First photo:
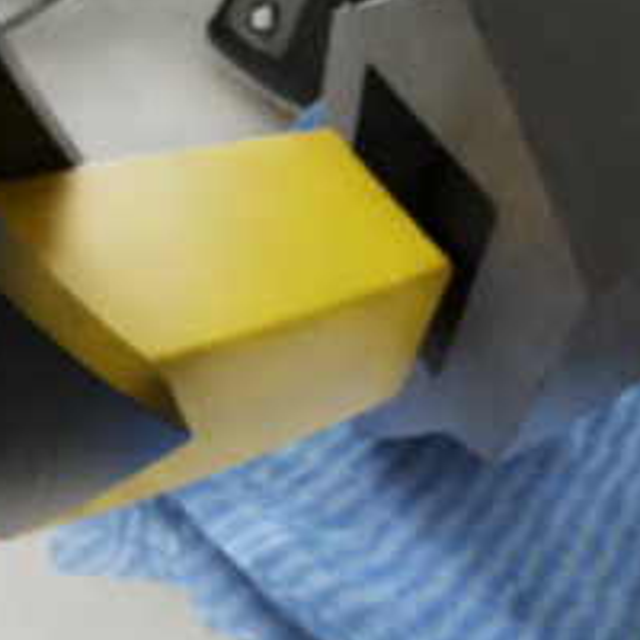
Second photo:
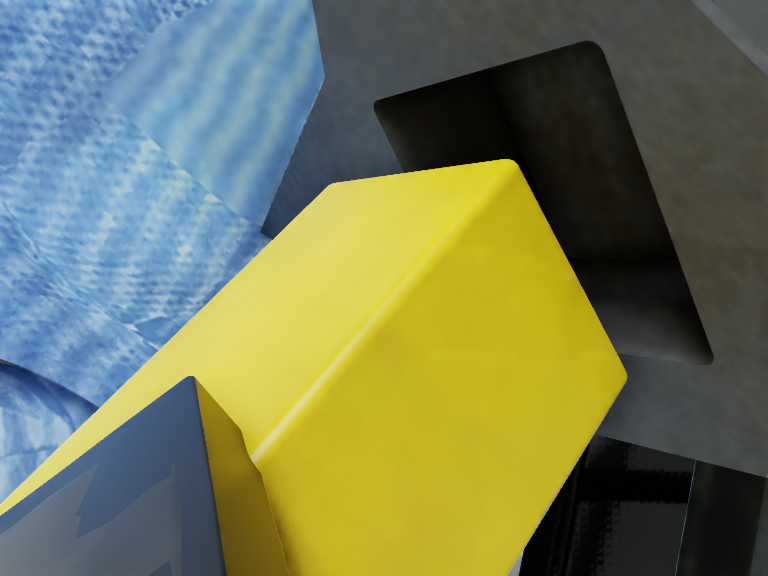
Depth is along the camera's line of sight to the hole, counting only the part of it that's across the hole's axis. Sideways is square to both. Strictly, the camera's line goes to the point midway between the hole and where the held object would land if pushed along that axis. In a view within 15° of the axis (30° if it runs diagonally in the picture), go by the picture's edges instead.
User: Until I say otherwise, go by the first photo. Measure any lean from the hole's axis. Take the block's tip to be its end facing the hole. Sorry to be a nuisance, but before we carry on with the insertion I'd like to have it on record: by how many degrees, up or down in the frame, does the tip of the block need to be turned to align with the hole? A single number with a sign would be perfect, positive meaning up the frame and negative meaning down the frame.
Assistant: -3°

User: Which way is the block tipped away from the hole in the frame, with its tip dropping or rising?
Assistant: rising

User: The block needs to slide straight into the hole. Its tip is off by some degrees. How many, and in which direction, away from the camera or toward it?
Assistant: 9 degrees, away from the camera.

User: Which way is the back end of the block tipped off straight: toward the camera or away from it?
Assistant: The back end is tipped toward the camera.

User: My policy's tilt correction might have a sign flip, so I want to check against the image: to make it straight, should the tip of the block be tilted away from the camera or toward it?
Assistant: The tip should be tilted toward the camera.

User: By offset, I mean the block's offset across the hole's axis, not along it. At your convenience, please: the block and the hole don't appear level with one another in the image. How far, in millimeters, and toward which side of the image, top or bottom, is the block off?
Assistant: Toward the bottom, 4 mm

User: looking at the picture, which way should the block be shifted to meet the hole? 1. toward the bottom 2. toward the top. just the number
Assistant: 2

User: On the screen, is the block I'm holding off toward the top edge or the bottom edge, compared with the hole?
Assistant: bottom

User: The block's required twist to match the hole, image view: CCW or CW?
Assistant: CCW

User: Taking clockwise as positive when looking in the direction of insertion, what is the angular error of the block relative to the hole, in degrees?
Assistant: 2°

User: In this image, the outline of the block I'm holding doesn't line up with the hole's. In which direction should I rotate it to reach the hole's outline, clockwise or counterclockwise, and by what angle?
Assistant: Counterclockwise, 2°.
